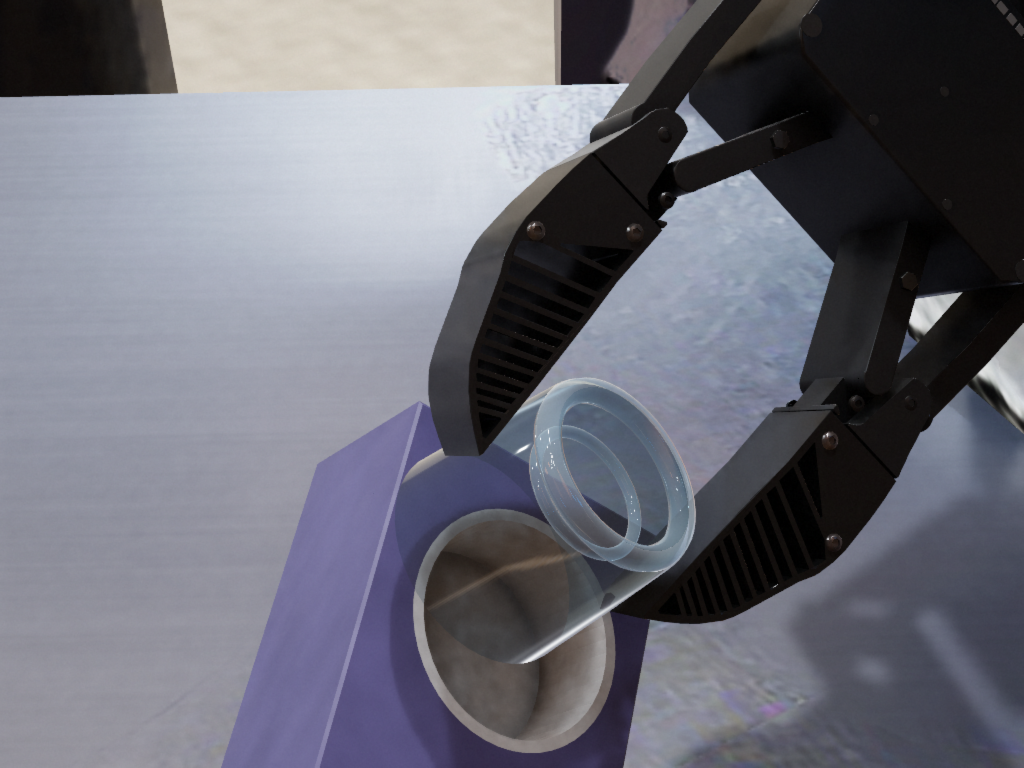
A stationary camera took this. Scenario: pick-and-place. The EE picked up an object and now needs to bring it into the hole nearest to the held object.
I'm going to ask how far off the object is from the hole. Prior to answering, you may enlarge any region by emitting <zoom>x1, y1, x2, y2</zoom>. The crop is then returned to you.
<zoom>180, 178, 770, 768</zoom>
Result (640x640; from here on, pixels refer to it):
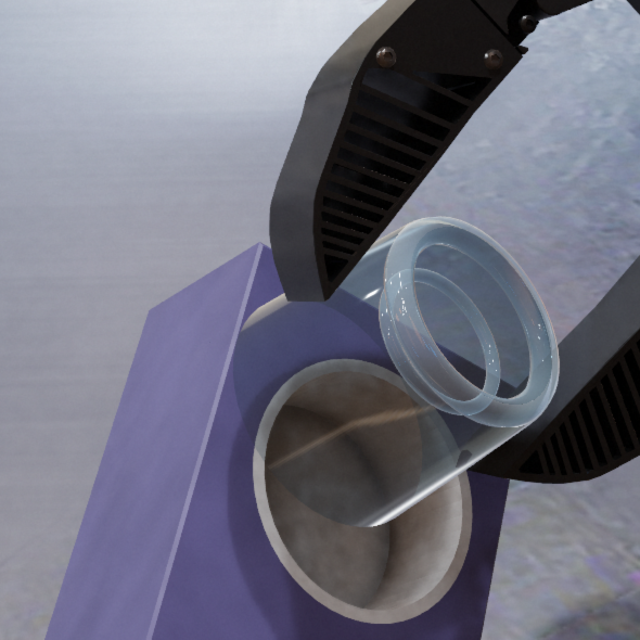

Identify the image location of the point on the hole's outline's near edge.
[276, 529]

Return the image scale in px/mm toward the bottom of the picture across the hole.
4.8

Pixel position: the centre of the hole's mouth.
[366, 488]

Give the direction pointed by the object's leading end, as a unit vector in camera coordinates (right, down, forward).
[-0.66, 0.47, 0.59]

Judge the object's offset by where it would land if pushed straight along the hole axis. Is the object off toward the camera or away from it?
toward

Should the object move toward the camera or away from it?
away

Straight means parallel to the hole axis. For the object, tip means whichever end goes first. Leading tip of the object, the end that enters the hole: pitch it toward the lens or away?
Away

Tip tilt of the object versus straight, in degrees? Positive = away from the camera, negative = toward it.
-11°

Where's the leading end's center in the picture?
[330, 409]

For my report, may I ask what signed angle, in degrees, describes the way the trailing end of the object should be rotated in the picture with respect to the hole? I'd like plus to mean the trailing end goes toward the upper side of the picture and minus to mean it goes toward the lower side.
-6°

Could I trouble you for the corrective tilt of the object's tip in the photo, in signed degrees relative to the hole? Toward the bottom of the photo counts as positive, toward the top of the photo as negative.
-6°

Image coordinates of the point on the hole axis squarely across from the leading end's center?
[406, 472]

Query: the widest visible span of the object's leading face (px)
250 px

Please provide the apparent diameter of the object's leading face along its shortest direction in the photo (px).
159 px
